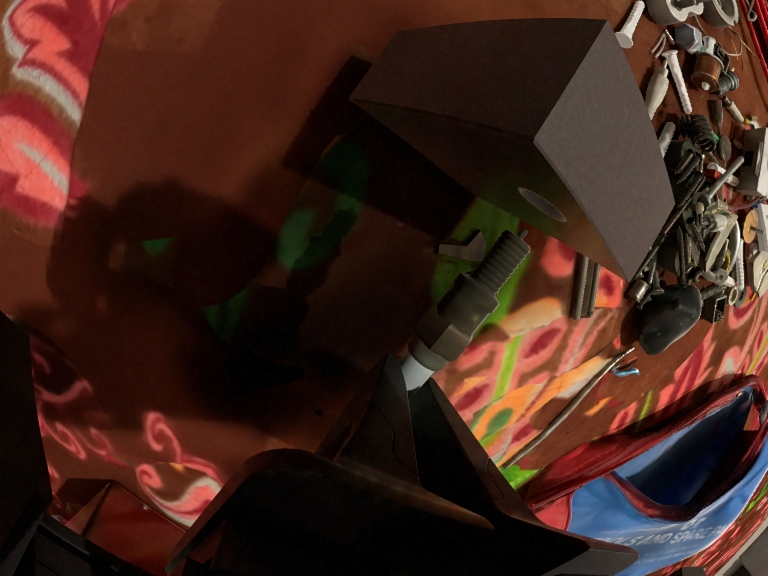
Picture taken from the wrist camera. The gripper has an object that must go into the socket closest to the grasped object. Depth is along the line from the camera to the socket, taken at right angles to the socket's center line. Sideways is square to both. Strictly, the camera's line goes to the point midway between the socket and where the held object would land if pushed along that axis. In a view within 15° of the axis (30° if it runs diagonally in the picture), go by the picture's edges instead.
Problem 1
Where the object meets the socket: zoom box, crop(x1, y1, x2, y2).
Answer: crop(400, 110, 640, 350)
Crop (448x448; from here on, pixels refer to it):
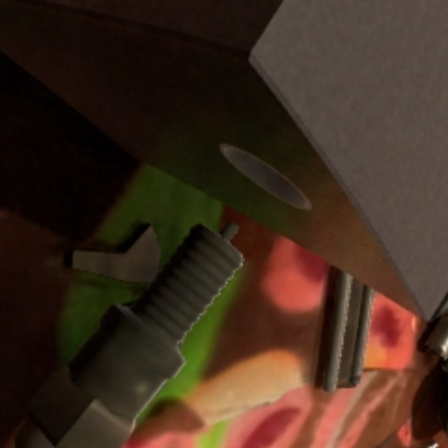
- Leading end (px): [234, 223]
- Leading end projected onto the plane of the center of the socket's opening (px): [268, 171]
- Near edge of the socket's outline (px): [271, 168]
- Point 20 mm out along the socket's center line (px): [194, 283]

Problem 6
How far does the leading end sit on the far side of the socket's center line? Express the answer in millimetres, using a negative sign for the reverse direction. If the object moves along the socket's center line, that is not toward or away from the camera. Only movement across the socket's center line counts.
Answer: -4.5

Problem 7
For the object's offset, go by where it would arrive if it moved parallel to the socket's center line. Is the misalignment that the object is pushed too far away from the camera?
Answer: No
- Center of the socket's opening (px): [265, 177]

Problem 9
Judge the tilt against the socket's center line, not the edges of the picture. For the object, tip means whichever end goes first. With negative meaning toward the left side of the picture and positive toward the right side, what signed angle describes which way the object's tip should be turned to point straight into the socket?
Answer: -3°

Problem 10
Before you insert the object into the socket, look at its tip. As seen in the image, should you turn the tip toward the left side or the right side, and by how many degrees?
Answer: The left side, 3 degrees
